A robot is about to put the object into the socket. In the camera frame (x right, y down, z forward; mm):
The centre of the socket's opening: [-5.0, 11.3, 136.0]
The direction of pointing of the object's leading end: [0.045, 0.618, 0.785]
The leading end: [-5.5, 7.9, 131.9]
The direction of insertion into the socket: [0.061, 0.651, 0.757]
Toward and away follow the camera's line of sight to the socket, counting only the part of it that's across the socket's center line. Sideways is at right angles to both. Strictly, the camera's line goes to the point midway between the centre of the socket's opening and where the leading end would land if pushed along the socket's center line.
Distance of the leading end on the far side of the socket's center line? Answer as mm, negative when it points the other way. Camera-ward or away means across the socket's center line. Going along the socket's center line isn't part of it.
-0.1
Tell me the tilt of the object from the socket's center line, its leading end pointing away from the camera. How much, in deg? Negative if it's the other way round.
3
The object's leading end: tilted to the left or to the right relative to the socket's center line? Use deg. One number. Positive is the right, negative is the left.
-1
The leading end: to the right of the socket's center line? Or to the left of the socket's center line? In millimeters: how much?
0.2 mm left
